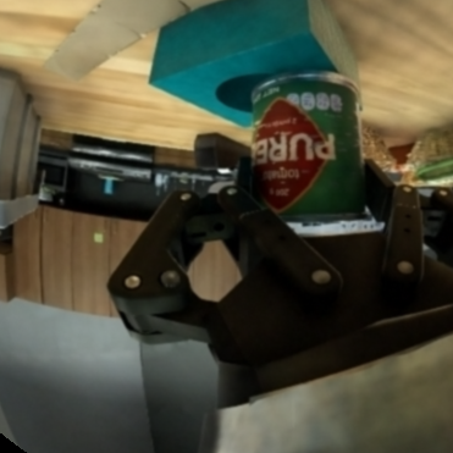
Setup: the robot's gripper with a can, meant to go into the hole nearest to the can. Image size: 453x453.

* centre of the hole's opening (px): (267,97)
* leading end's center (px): (305,95)
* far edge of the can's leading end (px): (302,114)
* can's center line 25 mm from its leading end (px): (306,134)
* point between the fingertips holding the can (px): (305,167)
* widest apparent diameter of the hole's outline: 104 px
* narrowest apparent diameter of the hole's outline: 41 px
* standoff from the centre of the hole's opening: 2.1 mm
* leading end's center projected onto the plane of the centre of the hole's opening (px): (305,92)
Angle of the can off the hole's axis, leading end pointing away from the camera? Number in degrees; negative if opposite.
+1.0
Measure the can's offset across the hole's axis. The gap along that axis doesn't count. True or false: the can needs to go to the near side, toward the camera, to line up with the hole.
False
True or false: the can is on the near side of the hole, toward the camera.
True
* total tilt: 1.2°
